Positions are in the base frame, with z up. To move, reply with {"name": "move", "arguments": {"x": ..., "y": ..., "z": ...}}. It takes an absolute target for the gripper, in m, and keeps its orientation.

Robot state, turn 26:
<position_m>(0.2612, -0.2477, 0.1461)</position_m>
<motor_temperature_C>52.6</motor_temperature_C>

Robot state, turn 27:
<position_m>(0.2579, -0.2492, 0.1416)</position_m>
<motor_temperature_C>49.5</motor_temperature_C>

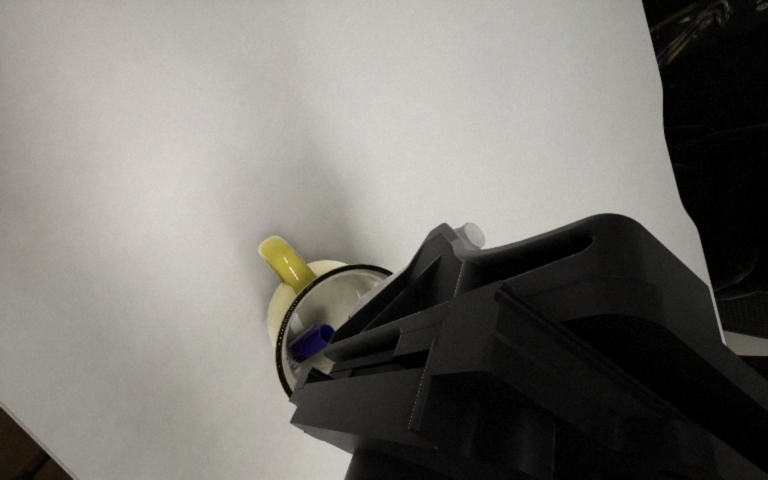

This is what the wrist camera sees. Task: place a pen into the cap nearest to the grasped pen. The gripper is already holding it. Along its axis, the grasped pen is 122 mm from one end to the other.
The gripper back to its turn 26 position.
{"name": "move", "arguments": {"x": 0.2612, "y": -0.2477, "z": 0.1461}}
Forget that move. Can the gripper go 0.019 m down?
{"name": "move", "arguments": {"x": 0.2579, "y": -0.2492, "z": 0.1226}}
